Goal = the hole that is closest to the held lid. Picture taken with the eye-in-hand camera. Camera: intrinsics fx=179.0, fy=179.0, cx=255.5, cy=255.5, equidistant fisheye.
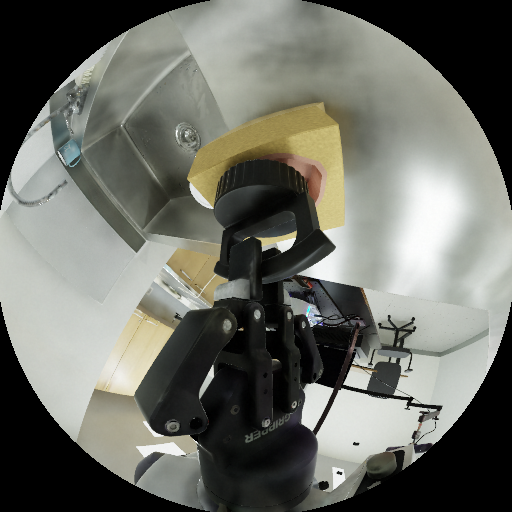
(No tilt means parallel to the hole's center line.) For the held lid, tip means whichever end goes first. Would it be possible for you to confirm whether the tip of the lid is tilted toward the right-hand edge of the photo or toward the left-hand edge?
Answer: It is tilted toward the right-hand edge.
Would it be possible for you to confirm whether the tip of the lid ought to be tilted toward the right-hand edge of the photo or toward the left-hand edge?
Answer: It ought to be tilted toward the left-hand edge.
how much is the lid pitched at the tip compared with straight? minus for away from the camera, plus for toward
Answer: +8°
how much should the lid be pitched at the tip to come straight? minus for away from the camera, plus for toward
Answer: -8°
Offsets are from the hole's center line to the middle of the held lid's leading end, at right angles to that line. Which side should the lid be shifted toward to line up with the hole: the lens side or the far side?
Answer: the far side
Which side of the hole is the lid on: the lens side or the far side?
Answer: the lens side
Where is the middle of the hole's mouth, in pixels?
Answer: (279, 194)
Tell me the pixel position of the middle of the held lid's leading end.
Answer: (262, 193)
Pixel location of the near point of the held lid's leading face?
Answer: (253, 158)
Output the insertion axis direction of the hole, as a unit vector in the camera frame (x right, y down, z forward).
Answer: [-0.05, -0.88, 0.48]
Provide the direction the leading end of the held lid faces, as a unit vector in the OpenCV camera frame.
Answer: [0.03, -0.94, 0.34]
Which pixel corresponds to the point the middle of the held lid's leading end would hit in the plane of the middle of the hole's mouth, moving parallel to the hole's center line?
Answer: (262, 187)
